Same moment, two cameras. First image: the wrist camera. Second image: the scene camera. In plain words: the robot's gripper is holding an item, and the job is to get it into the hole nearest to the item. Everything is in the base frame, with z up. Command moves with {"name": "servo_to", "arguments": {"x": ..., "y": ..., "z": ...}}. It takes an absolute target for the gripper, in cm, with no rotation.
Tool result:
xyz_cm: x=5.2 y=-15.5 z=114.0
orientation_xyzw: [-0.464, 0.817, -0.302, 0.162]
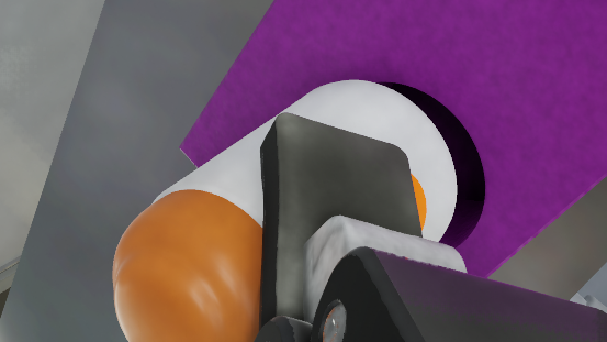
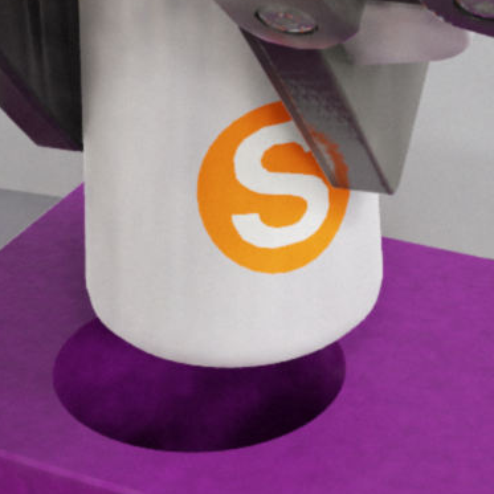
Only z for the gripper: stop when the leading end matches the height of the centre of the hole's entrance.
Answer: {"name": "servo_to", "arguments": {"x": 5.2, "y": -15.5, "z": 113.1}}
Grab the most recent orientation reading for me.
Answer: [-0.464, 0.817, -0.302, 0.162]
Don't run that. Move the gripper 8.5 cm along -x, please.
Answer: {"name": "servo_to", "arguments": {"x": -3.3, "y": -15.5, "z": 114.0}}
